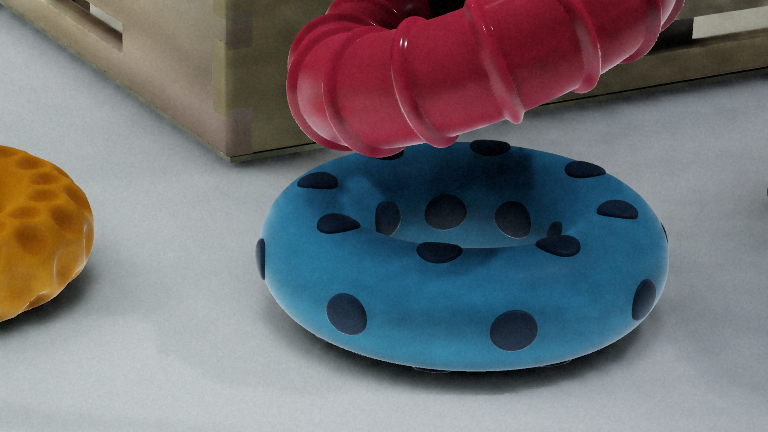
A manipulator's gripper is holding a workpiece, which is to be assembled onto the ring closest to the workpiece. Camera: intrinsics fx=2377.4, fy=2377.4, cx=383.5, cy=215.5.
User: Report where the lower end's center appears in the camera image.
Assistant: (505, 84)

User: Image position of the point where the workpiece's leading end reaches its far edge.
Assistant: (509, 40)

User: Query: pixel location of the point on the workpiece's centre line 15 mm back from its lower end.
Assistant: (482, 25)

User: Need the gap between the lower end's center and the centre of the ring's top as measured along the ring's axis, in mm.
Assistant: 26

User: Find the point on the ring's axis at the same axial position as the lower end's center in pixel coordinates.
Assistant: (471, 87)

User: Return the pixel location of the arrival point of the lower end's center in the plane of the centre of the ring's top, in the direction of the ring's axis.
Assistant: (501, 188)

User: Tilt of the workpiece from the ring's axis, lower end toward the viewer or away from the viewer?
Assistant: toward

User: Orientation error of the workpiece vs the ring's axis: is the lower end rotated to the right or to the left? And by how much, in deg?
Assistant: 23° right

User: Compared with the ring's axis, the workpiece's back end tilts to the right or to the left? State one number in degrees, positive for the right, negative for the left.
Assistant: -23

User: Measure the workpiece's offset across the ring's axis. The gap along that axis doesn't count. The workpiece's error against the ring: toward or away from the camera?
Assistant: Away

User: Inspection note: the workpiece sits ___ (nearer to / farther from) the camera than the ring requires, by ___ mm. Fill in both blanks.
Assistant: Farther from, 3 mm
